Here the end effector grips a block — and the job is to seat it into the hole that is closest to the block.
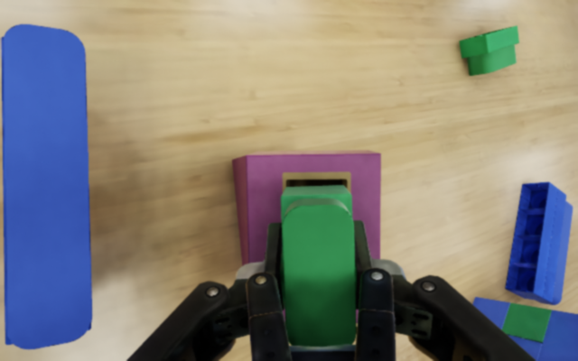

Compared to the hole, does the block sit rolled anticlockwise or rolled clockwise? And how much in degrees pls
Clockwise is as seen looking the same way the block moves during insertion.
1° anticlockwise

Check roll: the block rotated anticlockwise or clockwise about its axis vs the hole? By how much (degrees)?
1° anticlockwise

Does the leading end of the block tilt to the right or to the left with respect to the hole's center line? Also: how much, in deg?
0°

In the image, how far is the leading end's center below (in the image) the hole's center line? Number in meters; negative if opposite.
+0.003

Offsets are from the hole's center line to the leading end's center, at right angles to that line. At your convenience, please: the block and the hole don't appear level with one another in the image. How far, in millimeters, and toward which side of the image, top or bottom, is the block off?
Toward the bottom, 3 mm
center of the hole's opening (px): (316, 238)
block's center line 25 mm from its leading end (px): (317, 257)
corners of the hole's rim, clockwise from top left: (285, 179), (347, 179), (347, 296), (287, 296)
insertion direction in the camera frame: [0.05, -0.11, 0.99]
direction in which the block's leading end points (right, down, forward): [0.05, -0.09, 0.99]
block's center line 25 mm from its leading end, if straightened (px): (317, 258)
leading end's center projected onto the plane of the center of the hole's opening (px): (316, 244)
